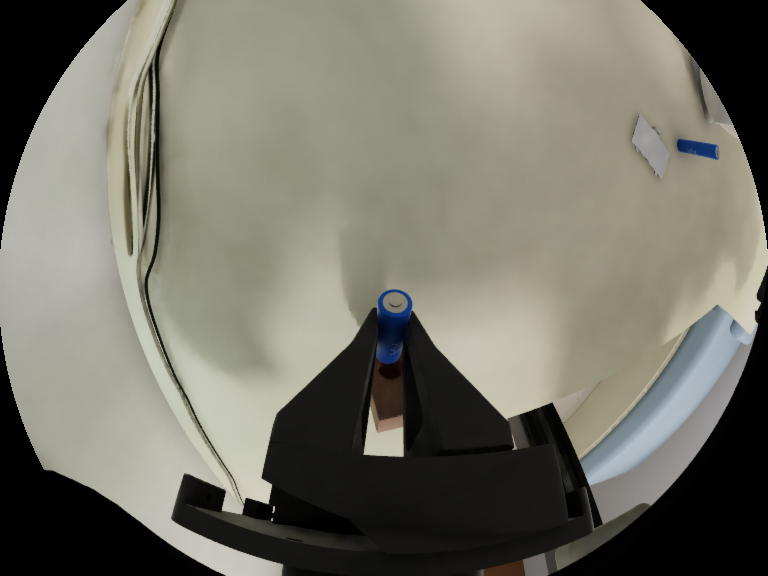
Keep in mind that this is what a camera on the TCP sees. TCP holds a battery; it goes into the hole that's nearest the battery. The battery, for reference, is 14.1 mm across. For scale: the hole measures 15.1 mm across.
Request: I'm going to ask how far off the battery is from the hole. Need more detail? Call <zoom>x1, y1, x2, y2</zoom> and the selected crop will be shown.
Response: <zoom>320, 260, 460, 400</zoom>
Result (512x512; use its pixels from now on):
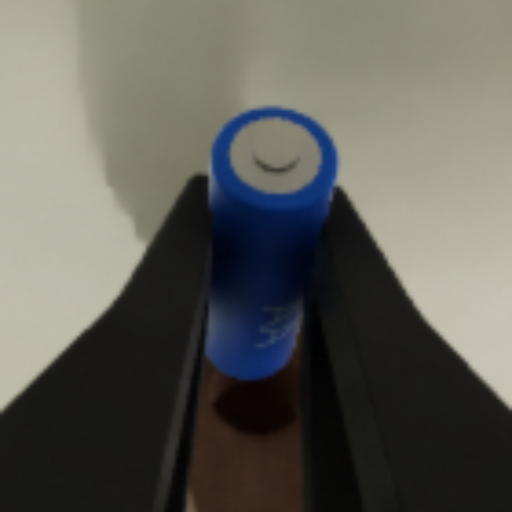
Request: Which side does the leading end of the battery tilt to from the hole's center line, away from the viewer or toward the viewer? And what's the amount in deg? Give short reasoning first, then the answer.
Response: Leading end at (247, 339)
50 mm back along its center line: (276, 150)
If it were straight, that would be at (277, 119)
The difference has a component of 29.7 px toward the viewer
At about 6.8 px/mm, that's 29.7 / 6.8 = 4.4 mm
Its rear end leans asin(4.4 / 50) = 5° that way, so its leading end points away from the viewer
Answer: Away, 5°
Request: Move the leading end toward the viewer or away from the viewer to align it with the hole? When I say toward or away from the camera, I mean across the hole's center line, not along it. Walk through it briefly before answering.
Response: Leading end at (247, 339), hole at (257, 391)
Gap along the axis ≈ 9.1 mm
Pushed straight in, it lands at (244, 367)
Its miss has a component of 22.2 px away from the viewer
Scale that way ≈ 5.54 px/mm
Offset = 22.2 / 5.54 = 4.0 mm
Answer: Toward
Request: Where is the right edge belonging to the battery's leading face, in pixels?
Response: (294, 346)
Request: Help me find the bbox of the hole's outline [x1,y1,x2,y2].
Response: [210, 350, 305, 434]
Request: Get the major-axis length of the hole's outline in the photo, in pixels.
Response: 96 px
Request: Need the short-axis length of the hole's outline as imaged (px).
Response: 84 px
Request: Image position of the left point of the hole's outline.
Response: (210, 384)
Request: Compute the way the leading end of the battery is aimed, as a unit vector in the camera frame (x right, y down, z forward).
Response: [-0.05, 0.62, 0.79]
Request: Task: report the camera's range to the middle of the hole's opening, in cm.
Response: 15.5 cm
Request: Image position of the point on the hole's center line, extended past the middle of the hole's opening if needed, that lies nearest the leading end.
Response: (262, 365)
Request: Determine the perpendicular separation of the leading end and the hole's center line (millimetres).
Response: 4.9 mm
